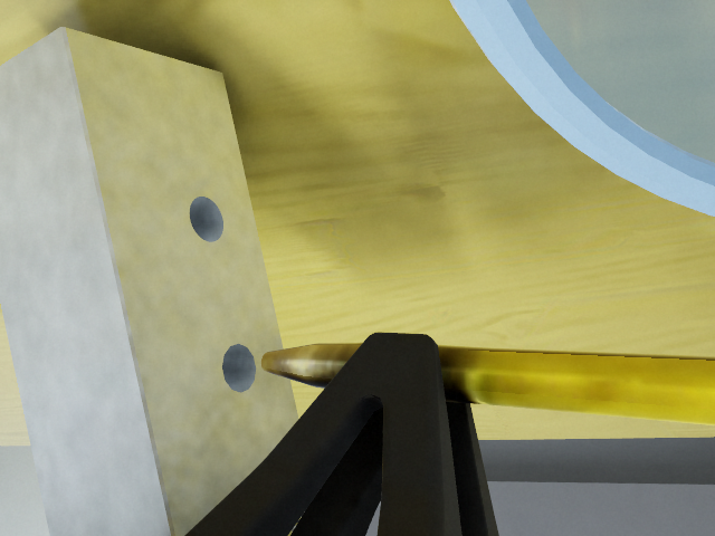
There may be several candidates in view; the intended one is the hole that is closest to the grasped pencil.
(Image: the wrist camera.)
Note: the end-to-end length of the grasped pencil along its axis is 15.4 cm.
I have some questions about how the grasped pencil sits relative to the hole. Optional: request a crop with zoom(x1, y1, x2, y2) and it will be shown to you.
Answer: zoom(140, 240, 340, 440)
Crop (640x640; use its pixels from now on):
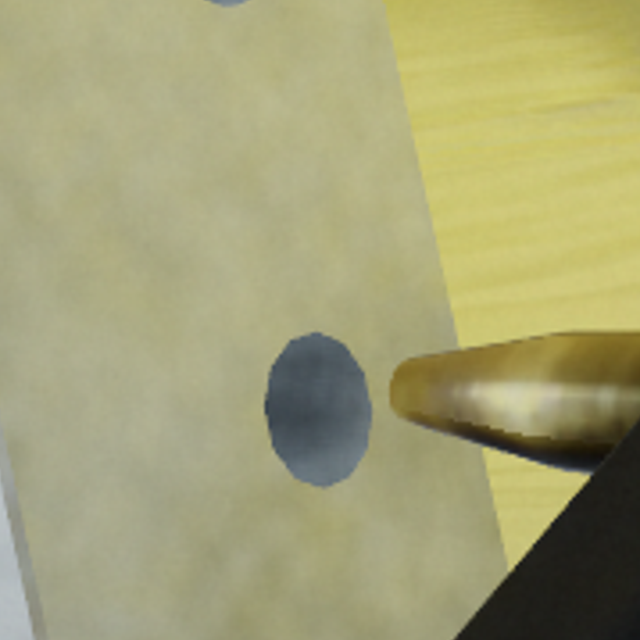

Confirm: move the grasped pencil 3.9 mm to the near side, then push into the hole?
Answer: Not yet. That move goes the wrong way. Tilt the grasped pencil's back end 9° toward the top of the picture and 5° to the far side, pivoting on its leading end. Shift the grasped pencil 3.9 mm to the far side. Then push it straight in.

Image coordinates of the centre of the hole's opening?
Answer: [320, 409]

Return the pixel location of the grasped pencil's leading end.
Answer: [411, 389]

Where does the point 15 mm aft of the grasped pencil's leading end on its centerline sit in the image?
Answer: [566, 399]

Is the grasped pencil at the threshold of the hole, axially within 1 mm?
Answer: No

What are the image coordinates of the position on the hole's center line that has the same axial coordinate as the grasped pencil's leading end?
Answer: [444, 390]

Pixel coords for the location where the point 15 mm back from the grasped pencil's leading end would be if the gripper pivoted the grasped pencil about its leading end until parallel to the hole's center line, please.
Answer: [574, 364]

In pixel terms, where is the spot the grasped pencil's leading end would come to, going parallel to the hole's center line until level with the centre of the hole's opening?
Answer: [286, 409]
